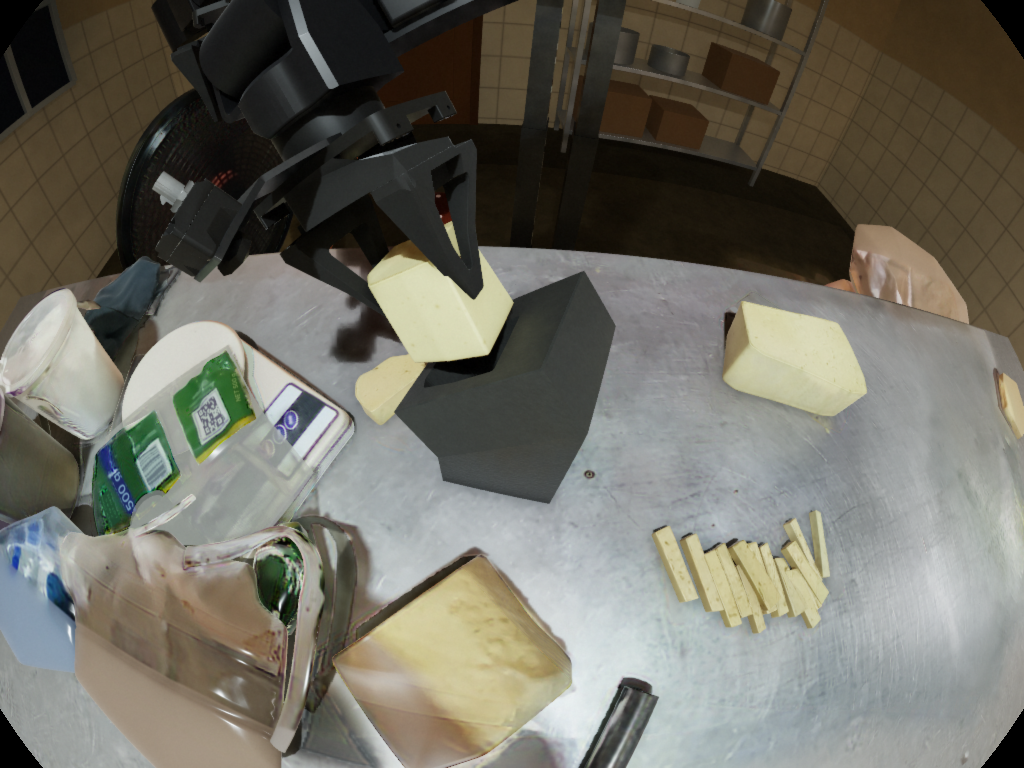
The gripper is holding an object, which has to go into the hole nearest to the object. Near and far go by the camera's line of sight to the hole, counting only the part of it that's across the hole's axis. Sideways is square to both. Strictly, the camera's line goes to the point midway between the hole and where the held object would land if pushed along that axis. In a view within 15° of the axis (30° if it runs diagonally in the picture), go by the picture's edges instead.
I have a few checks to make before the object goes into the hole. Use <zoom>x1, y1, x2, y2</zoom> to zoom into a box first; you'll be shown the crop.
<zoom>320, 200, 580, 460</zoom>
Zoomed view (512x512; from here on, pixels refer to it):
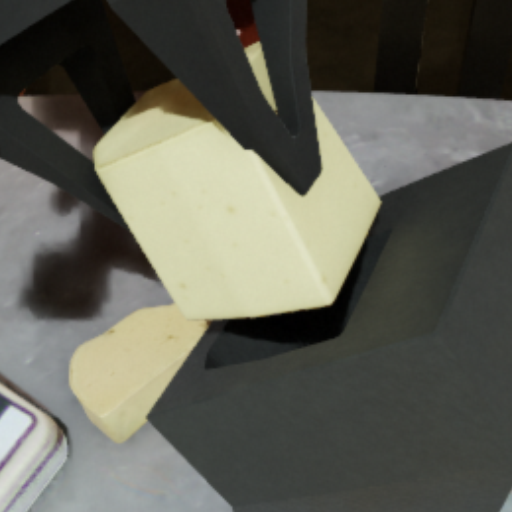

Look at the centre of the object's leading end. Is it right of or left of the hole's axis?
right

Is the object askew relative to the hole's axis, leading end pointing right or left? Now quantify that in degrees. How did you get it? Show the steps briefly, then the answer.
Leading end at (276, 268)
50 mm back along its center line: (192, 129)
If it were straight, that would be at (174, 137)
The difference has a component of 18.5 px right
At about 3.58 px/mm, that's 18.5 / 3.58 = 5.2 mm
Its back end leans asin(5.2 / 50) = 6° that way, so its leading end points left
=> left, 6°

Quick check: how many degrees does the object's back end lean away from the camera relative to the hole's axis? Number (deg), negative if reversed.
-7

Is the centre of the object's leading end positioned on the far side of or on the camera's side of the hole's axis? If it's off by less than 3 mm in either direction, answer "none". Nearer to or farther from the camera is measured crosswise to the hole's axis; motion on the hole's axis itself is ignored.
far side

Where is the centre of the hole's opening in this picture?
(290, 305)

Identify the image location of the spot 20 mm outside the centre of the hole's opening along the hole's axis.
(250, 254)

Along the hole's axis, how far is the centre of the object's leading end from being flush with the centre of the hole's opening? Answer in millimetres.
9.5 mm

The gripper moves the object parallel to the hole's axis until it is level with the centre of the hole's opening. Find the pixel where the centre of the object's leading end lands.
(295, 291)

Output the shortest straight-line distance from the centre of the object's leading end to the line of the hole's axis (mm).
8.2 mm
